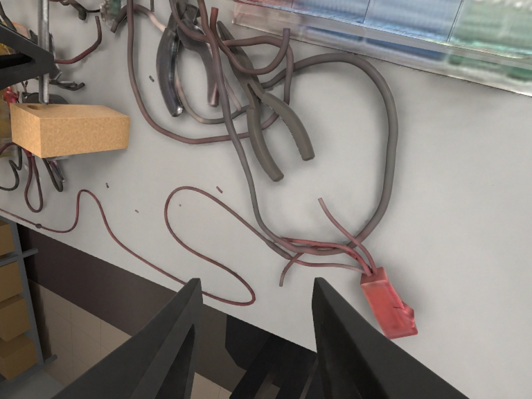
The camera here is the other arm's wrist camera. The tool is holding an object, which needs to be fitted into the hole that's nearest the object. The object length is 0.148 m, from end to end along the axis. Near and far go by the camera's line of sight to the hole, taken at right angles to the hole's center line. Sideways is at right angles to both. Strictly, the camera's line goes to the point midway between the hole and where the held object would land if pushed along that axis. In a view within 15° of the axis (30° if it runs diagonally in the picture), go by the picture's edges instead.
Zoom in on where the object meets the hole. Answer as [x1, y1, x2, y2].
[0, 40, 100, 140]
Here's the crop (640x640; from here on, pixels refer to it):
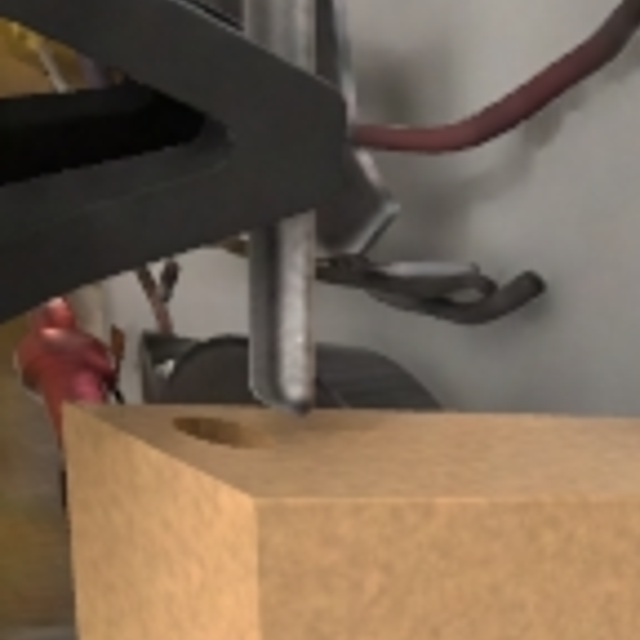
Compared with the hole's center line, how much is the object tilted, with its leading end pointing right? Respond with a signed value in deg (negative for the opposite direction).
-1.0
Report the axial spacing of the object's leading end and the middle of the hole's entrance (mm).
3 mm
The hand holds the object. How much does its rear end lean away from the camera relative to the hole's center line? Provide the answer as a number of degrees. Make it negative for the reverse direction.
-12.4
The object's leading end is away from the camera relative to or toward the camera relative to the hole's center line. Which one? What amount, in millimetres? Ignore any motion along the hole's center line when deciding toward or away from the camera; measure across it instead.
Hard to tell from this view: probably between 0 mm and 11 mm away. A closer look or another angle would help.
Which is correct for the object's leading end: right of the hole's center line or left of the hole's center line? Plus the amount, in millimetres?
right, 6 mm
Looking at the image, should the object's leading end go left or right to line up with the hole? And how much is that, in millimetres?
left, 6 mm
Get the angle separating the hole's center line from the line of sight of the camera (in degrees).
75.8°
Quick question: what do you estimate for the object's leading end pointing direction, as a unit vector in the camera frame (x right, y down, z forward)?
[-0.39, 0.76, 0.52]
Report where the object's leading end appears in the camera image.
(281, 407)
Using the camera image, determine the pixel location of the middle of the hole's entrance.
(223, 432)
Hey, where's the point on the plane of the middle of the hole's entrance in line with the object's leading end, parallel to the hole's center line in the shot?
(281, 426)
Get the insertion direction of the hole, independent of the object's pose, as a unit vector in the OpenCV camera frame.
[-0.26, 0.88, 0.39]
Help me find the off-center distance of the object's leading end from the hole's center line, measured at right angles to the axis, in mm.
10 mm
